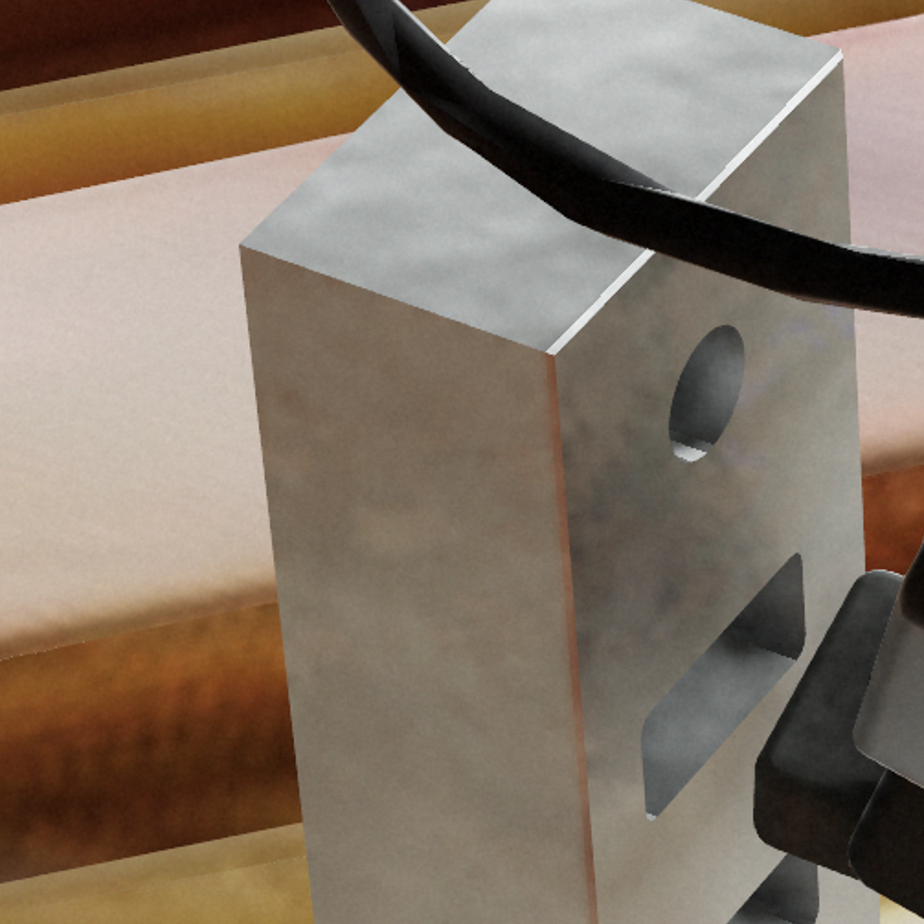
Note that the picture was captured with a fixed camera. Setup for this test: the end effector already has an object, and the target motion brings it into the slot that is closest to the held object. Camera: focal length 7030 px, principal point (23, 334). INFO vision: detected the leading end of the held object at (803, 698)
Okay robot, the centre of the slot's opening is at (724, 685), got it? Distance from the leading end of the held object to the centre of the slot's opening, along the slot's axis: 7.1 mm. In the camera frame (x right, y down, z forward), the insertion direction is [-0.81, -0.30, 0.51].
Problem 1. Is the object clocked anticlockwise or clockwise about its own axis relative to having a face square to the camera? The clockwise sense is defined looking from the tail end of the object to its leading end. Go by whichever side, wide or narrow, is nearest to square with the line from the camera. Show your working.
Across its leading end, its midline runs from (745, 804) to (860, 594)
Square to the camera, that would run from (753, 832) to (853, 564)
So it's rolled about 34° clockwise
Final answer: clockwise

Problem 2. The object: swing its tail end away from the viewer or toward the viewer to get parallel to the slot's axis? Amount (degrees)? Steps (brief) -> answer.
Leading end at (803, 698)
10 mm back along its center line: (900, 734)
If it were straight, that would be at (894, 732)
The difference has a component of 8.2 px away from the viewer
At about 4.18 px/mm, that's 8.2 / 4.18 = 2.0 mm
Its tail end leans asin(2.0 / 10) = 12° that way, so its leading end points toward the viewer
Final answer: toward, 12 degrees

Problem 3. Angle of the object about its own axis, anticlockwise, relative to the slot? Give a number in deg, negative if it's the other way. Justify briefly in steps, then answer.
Across its leading end, its midline runs from (745, 804) to (860, 594)
Matched to the slot, that would run from (746, 789) to (858, 609)
So it's rolled about 9° anticlockwise
Final answer: 9

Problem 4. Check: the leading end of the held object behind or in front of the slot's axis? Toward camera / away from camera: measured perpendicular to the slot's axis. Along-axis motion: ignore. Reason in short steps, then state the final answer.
Leading end at (803, 698), slot at (724, 685)
Gap along the axis ≈ 7.1 mm
Pushed straight in, it lands at (739, 674)
Its miss has a component of 10.0 px away from the viewer
Scale that way ≈ 4.36 px/mm
Offset = 10.0 / 4.36 = 2.3 mm
Final answer: behind

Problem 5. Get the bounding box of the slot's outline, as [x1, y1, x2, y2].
[639, 545, 806, 828]

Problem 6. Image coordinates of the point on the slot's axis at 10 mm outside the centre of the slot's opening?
(815, 719)

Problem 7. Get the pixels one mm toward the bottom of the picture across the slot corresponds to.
10.5

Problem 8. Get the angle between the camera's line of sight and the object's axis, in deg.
77 degrees

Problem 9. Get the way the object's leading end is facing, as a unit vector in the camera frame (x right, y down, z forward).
[-0.88, -0.33, 0.33]

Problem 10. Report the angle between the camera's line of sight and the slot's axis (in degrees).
65 degrees

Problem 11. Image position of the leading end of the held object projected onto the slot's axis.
(788, 709)

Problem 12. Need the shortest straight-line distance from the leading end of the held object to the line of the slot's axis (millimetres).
2.7 mm
